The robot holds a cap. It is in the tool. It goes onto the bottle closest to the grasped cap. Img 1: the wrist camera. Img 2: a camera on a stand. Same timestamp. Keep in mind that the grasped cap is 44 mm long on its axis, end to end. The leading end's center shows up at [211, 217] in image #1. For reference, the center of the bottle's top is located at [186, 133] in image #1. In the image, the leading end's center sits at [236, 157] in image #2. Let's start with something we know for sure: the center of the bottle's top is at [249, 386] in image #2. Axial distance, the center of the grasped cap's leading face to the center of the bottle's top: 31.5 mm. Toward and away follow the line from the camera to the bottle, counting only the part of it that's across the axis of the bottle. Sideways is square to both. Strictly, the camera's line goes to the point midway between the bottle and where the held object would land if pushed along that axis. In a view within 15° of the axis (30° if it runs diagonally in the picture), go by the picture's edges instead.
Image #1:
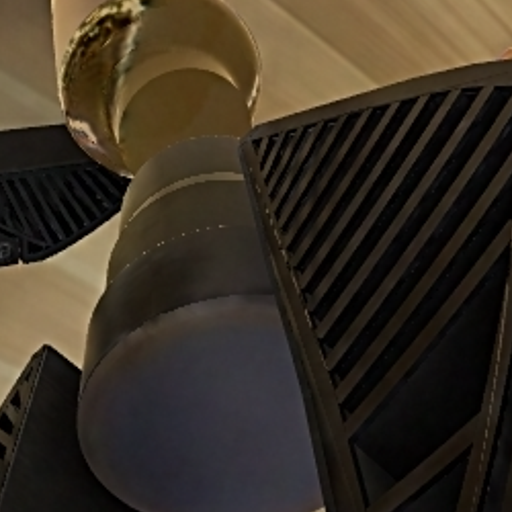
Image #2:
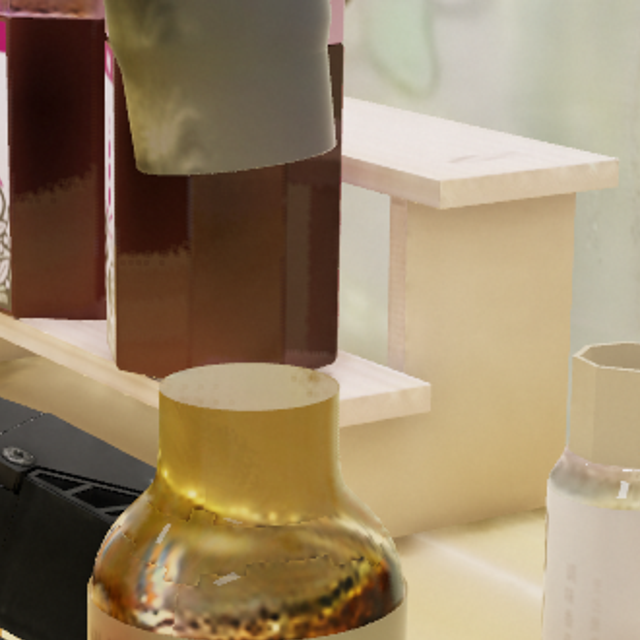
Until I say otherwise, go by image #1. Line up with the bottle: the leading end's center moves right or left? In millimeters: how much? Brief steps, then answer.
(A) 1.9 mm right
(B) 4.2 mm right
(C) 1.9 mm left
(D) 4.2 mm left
Leading end at [211, 217], bottle at [186, 133]
Gap along the axis ≈ 31.5 mm
Pushed straight on, it lands at [176, 138]
Its miss has a component of 10.6 px left
Scale that way ≈ 5.48 px/mm
Offset = 10.6 / 5.48 = 1.9 mm
Final answer: A

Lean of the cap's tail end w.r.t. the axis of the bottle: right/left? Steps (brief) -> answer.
Leading end at [211, 217]
30 mm back along its center line: [231, 341]
If it were straight, that would be at [264, 339]
The difference has a component of 31.5 px left
At about 8.78 px/mm, that's 31.5 / 8.78 = 3.6 mm
Its tail end leans asin(3.6 / 30) = 7° that way, so its leading end points right
Final answer: Left
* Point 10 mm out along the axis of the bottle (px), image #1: [196, 155]
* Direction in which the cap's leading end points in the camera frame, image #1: [-0.01, -0.51, 0.86]
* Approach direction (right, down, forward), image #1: [-0.14, -0.50, 0.85]
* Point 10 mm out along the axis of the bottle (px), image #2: [250, 314]
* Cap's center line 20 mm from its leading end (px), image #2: [218, 6]
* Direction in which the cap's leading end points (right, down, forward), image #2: [0.12, 0.96, 0.25]
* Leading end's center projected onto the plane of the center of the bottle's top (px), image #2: [235, 386]

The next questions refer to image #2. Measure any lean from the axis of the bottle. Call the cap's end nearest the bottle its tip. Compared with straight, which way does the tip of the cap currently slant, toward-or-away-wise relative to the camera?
Toward the camera
